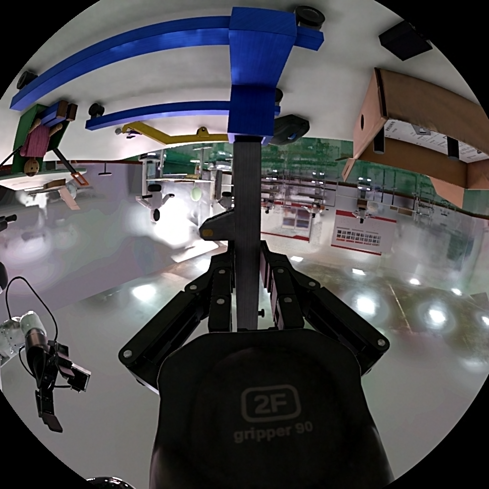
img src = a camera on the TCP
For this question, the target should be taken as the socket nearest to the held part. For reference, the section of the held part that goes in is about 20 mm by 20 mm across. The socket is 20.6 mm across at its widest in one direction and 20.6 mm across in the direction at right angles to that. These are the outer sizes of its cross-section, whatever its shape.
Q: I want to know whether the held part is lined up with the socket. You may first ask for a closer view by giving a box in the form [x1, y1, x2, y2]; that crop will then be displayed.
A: [200, 110, 320, 230]
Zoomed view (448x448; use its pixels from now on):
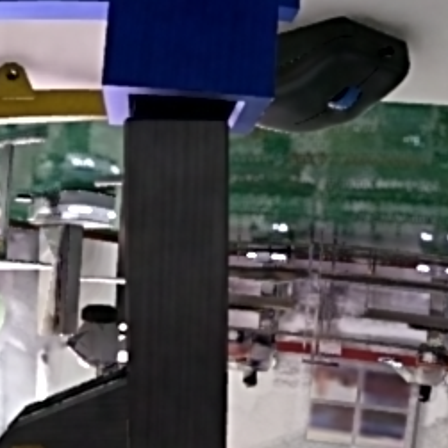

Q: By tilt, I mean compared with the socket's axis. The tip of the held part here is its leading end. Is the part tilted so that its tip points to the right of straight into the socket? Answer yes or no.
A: no

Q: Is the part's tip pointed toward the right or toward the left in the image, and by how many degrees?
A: Toward the left, 4°

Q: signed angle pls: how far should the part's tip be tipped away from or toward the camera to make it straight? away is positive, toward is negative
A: +3°
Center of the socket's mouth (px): (183, 111)
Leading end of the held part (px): (174, 125)
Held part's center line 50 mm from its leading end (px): (174, 364)
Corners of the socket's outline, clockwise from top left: (130, 94), (242, 102), (229, 127), (131, 120)
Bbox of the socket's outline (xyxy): [130, 94, 242, 127]
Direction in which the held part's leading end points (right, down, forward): [0.00, -0.95, -0.33]
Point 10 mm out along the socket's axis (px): (180, 156)
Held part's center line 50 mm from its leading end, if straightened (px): (158, 365)
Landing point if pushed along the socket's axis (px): (175, 108)
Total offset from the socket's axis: 3 mm
